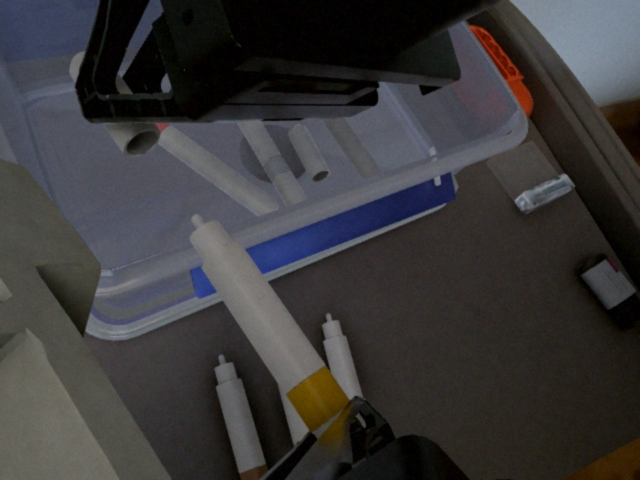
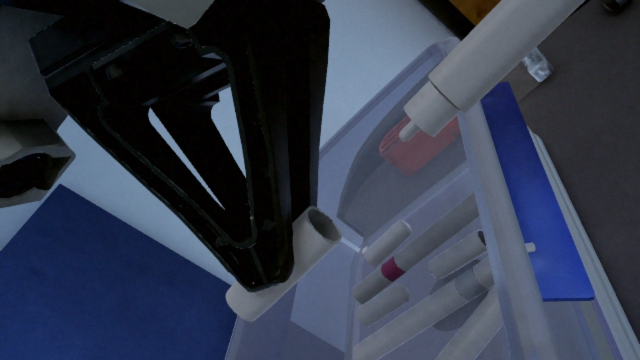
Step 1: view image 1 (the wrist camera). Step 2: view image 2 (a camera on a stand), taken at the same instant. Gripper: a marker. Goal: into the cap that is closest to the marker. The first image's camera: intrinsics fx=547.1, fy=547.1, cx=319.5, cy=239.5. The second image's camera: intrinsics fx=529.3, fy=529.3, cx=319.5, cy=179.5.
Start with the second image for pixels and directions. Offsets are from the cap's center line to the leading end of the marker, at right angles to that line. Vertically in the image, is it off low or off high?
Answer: High
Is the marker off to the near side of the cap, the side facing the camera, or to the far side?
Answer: near
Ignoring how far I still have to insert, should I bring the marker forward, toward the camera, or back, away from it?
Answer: I should bring it back.
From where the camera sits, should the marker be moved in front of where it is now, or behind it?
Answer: behind
